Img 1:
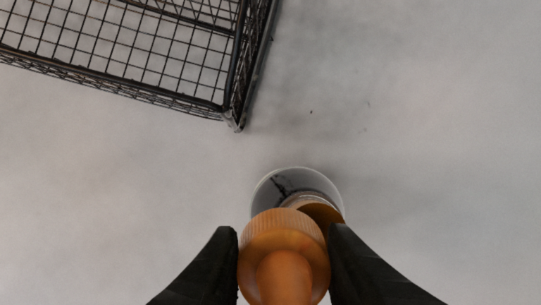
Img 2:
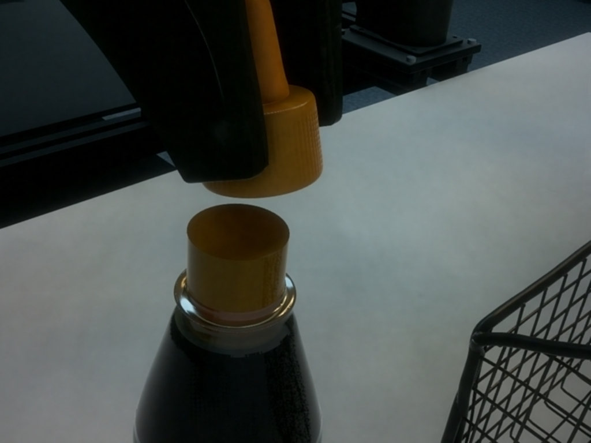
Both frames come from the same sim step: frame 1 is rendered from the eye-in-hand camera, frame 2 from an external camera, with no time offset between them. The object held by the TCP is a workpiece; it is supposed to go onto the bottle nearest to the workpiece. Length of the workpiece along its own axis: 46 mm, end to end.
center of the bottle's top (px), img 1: (315, 235)
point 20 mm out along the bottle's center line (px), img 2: (242, 158)
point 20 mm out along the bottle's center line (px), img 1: (325, 245)
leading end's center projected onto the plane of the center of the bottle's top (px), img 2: (260, 203)
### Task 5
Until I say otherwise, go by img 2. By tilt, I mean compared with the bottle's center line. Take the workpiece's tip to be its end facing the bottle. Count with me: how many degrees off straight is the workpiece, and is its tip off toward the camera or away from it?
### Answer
7.5 degrees, toward the camera.
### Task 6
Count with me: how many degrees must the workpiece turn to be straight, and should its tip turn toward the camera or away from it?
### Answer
7.5 degrees, away from the camera.
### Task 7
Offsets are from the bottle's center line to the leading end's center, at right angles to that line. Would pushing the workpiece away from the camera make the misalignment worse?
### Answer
Yes
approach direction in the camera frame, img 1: [-0.03, 0.06, 1.00]
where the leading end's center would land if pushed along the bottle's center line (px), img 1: (280, 243)
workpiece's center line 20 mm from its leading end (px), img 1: (284, 275)
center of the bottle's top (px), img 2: (238, 230)
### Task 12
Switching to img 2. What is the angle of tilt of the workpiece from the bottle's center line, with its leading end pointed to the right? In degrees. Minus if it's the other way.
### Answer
8.8
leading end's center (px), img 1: (281, 248)
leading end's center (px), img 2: (261, 174)
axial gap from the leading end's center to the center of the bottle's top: 9 mm
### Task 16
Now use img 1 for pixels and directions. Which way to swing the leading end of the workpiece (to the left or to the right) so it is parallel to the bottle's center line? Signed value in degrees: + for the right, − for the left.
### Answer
-1.3
